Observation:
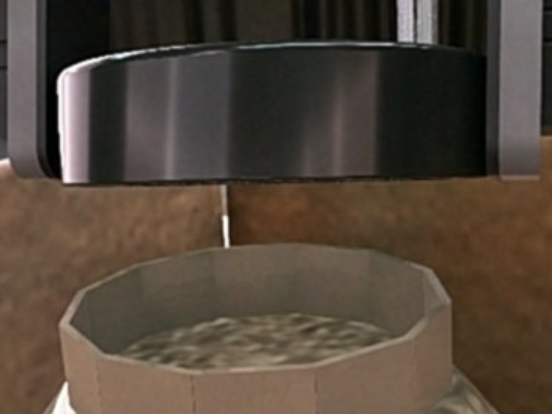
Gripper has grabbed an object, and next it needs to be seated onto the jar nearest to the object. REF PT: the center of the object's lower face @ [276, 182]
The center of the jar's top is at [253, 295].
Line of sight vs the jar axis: 71°
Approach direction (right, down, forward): [0.08, 0.96, 0.27]
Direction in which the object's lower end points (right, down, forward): [0.02, 1.00, 0.06]
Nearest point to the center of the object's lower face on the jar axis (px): [246, 193]
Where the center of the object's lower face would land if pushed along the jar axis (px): [282, 281]

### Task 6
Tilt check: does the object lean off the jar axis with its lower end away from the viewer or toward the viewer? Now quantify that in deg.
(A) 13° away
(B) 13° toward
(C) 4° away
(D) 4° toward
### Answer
B

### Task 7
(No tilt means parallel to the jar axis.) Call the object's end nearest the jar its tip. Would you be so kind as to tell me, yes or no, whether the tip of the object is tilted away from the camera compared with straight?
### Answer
No

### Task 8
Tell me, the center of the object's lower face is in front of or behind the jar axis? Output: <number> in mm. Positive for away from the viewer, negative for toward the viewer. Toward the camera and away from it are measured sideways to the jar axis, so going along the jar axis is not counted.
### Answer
6

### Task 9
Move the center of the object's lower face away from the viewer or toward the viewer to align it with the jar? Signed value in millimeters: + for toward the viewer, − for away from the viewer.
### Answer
6

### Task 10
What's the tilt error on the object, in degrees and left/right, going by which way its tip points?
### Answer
3° left

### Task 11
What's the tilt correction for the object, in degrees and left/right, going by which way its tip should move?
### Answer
3° right
